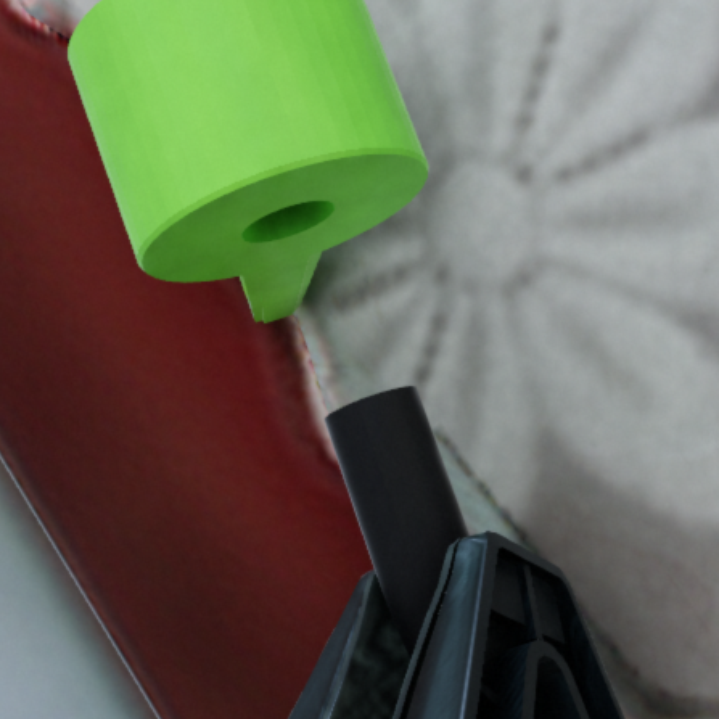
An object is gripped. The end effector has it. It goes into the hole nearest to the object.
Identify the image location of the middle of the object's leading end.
(370,404)

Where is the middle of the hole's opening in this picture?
(288,222)

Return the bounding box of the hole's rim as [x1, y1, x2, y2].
[241, 200, 335, 242]

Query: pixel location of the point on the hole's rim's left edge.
(241,238)

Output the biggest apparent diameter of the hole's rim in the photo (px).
99 px

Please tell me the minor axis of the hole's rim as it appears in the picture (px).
29 px

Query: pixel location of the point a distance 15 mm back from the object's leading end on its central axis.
(418,541)

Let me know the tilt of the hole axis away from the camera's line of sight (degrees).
73.1°

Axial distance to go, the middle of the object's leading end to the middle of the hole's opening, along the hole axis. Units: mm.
24 mm

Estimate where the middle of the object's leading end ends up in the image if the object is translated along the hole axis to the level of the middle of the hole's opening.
(293,194)

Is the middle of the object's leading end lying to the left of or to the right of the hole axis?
right

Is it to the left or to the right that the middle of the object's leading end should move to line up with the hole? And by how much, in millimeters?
left, 2 mm

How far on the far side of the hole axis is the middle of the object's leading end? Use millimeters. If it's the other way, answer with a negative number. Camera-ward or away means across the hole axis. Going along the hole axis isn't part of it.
-9

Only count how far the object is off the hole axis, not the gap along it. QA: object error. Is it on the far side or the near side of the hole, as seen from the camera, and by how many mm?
Near side, 9 mm
